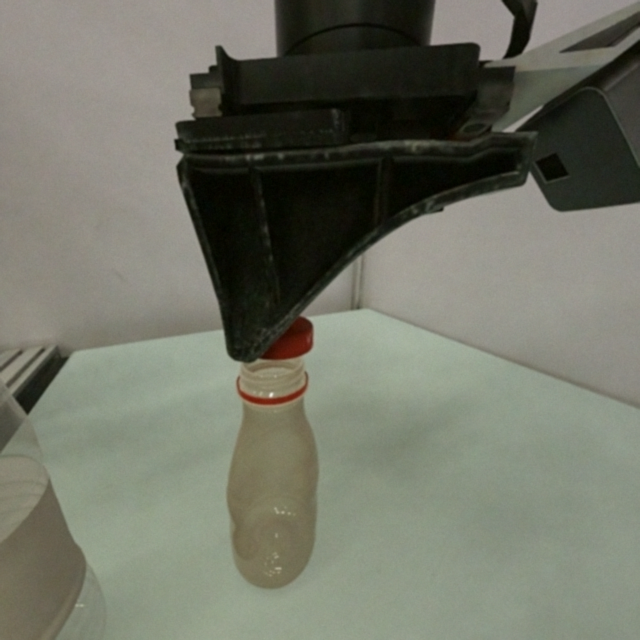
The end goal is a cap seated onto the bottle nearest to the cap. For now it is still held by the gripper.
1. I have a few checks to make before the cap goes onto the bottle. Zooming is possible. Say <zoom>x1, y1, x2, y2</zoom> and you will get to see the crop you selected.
<zoom>210, 280, 360, 430</zoom>
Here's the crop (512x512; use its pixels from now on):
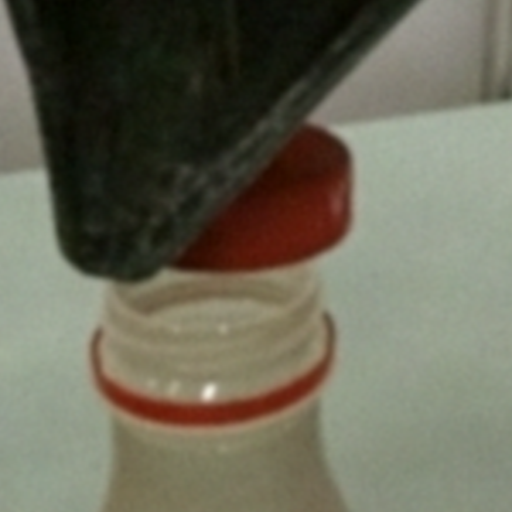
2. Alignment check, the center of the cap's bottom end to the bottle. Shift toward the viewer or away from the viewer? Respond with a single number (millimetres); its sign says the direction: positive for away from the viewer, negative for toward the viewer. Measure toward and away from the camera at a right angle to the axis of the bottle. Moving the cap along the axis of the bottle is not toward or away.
-1.3
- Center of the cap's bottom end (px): (229, 216)
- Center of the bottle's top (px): (214, 274)
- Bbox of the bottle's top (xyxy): [105, 231, 319, 330]
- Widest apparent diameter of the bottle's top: 214 px
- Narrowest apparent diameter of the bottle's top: 98 px
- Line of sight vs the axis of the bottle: 63 deg
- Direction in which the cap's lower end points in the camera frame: [-0.05, 0.95, 0.32]
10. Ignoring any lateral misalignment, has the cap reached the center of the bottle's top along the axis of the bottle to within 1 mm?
No
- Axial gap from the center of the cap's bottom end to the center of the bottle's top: 9.6 mm
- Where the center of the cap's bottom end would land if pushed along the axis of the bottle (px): (230, 270)
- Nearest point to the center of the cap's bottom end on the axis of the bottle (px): (212, 220)
